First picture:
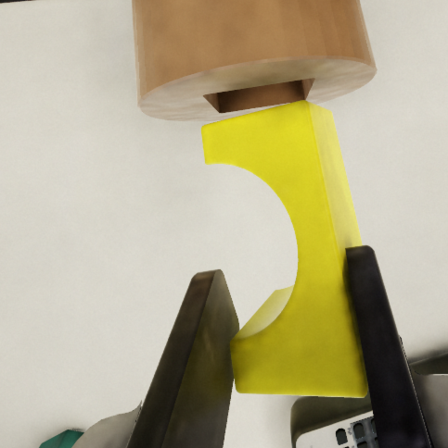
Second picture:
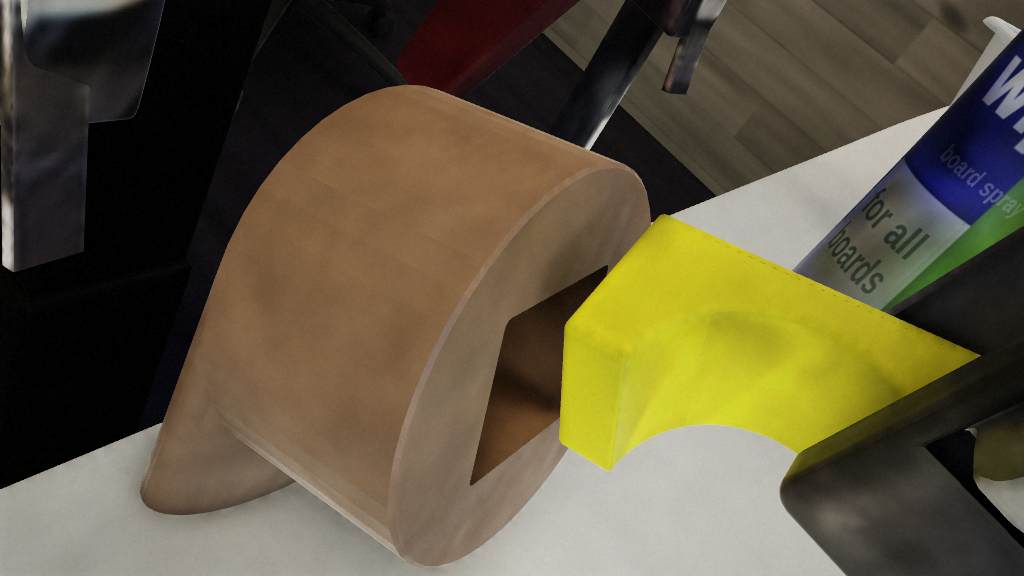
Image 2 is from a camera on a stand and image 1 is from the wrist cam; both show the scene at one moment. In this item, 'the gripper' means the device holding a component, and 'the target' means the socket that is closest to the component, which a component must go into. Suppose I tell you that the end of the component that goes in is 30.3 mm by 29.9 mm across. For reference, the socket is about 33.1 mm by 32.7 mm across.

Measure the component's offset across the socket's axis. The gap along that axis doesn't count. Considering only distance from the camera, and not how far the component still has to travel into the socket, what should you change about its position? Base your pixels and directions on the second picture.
Move it farther from the camera
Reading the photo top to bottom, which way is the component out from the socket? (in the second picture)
Toward the top
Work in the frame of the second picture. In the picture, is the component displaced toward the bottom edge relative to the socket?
No
